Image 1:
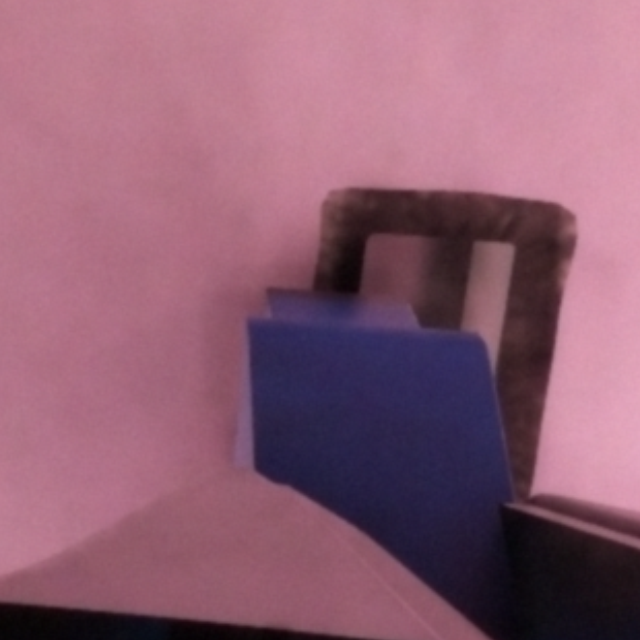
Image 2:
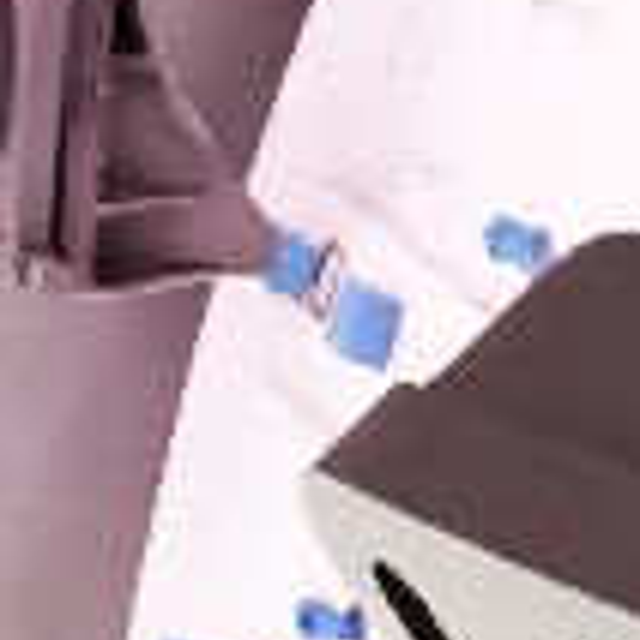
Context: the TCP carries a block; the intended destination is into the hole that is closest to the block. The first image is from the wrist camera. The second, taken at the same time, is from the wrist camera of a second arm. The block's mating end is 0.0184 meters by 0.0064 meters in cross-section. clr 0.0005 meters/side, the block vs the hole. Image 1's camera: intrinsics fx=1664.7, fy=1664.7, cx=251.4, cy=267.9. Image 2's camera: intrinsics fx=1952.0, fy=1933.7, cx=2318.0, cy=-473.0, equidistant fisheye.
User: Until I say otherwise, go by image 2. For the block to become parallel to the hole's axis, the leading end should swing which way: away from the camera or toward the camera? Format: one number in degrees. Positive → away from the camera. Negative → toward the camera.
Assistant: -1
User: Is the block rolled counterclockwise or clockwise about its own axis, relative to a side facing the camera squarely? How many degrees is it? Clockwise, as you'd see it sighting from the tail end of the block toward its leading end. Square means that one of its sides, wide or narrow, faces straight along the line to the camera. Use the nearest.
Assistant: Unclear from this view: probably between 27 deg clockwise and 16 deg counterclockwise. I'd look again from closer, or from another side.
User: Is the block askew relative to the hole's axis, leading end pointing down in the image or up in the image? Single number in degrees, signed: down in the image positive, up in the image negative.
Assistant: 7
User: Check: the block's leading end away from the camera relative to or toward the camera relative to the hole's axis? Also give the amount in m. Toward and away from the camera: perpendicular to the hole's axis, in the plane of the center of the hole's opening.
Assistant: away, 0.0052 m
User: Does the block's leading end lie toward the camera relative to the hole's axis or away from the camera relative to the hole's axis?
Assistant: away
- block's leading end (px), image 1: (317, 481)
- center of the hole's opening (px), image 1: (416, 422)
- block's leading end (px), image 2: (309, 275)
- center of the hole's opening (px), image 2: (326, 280)
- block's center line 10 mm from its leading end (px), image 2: (285, 261)
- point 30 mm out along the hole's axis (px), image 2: (250, 249)
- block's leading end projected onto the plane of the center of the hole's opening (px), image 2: (317, 279)
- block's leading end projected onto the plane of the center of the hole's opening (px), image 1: (312, 448)
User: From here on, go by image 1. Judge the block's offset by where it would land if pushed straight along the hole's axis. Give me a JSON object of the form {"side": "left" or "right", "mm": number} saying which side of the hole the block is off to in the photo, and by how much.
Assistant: {"side": "left", "mm": 5.2}
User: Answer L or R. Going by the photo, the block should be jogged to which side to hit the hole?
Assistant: R
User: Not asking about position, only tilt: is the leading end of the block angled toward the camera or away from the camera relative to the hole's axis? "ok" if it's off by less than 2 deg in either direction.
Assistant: away
